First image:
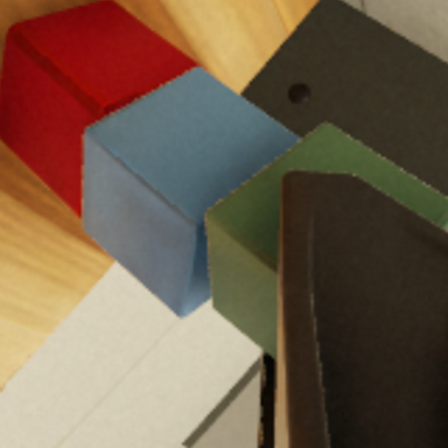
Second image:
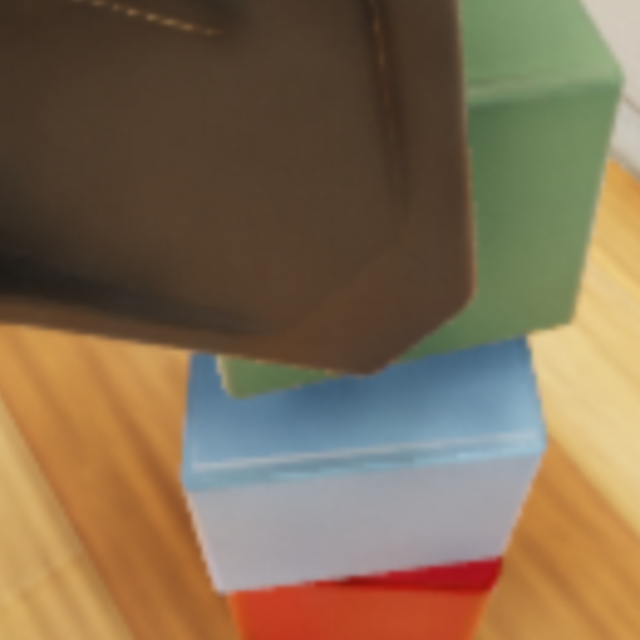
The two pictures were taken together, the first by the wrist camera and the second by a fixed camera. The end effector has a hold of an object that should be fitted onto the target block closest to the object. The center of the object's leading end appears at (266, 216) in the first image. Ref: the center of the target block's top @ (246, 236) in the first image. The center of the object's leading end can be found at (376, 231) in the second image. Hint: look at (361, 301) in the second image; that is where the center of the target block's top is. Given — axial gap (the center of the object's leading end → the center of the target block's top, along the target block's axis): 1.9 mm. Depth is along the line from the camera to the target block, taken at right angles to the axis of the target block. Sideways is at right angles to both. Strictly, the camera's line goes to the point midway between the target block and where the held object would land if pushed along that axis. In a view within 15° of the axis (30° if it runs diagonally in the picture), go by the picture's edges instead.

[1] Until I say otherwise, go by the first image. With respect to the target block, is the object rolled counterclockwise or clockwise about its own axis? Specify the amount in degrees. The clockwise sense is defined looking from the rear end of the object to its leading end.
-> 7° counterclockwise

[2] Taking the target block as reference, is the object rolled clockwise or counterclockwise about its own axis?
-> counterclockwise

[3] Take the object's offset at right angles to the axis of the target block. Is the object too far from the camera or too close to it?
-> Too close to the camera, by 4 mm.

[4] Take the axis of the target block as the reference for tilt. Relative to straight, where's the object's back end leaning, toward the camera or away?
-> It's leaning toward the camera.

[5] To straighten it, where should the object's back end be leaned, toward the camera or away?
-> It should be leaned away from the camera.

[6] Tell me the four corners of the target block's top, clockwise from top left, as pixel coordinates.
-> (198, 226), (313, 143), (285, 243), (181, 323)

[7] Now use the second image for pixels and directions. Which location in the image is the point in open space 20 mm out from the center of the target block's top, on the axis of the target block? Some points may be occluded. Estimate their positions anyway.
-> (367, 158)

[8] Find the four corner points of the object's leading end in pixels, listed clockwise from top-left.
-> (204, 146), (484, 103), (578, 330), (227, 409)

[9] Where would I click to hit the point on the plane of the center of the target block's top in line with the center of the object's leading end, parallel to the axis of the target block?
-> (376, 242)

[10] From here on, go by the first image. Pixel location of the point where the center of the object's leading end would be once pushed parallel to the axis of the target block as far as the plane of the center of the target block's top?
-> (258, 210)
